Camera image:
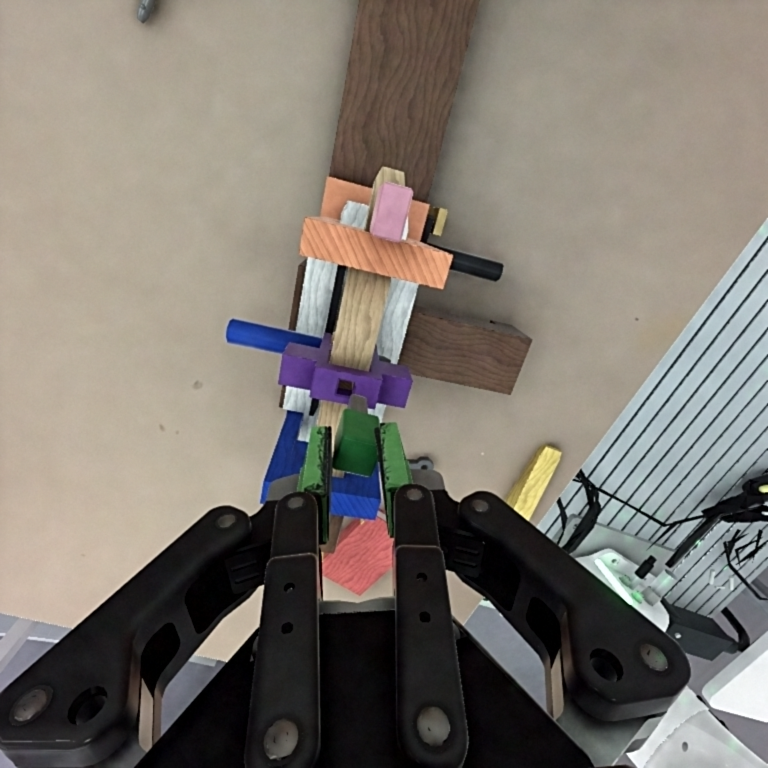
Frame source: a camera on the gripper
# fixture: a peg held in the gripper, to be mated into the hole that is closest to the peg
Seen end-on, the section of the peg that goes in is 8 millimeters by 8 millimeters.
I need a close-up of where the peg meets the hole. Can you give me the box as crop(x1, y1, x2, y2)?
crop(300, 340, 400, 440)
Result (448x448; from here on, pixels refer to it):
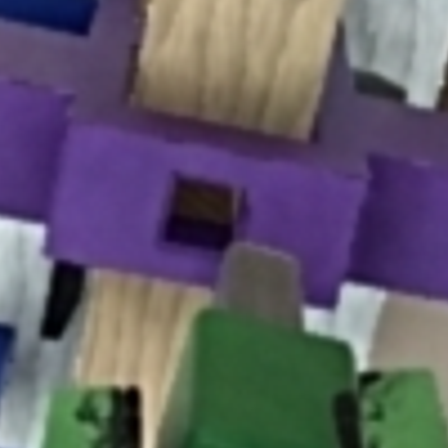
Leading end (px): x=254, y=266
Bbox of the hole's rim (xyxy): [158, 175, 251, 261]
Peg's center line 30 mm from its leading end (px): x=256, y=400
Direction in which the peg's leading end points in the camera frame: [-0.07, -0.38, 0.92]
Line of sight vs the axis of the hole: 24 deg
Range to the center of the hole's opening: 21.2 cm
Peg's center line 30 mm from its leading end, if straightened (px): x=254, y=402
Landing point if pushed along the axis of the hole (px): x=254, y=205
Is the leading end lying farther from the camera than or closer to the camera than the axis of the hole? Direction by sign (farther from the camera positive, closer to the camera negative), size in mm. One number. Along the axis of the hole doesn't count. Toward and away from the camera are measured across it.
-1.8
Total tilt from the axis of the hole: 0 deg
